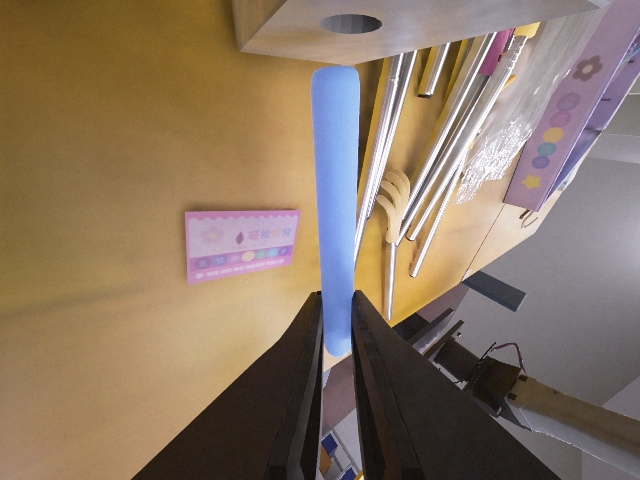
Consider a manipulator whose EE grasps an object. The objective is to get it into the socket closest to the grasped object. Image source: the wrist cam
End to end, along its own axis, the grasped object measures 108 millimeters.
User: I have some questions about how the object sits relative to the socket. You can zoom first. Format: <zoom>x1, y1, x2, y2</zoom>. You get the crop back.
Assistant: <zoom>210, 0, 510, 300</zoom>
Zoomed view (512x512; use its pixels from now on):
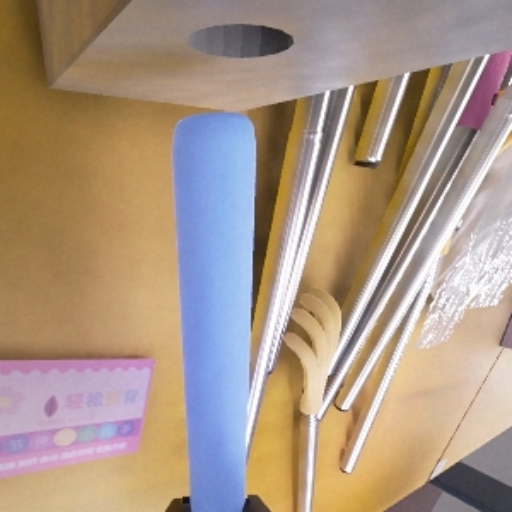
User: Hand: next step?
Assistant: Swing the object's tail end 5° to the left and 4° further from the camera, pivoting on its leading end. Shift the object 3.1 mm to the right and 2.9 mm nearer to the camera. Then push it straight in.
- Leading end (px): (212, 121)
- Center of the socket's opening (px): (240, 42)
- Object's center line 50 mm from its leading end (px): (216, 417)
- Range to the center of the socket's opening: 6.7 cm
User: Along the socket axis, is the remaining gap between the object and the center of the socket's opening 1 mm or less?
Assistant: No
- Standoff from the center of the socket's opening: 7.7 mm
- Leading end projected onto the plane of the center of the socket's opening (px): (216, 49)
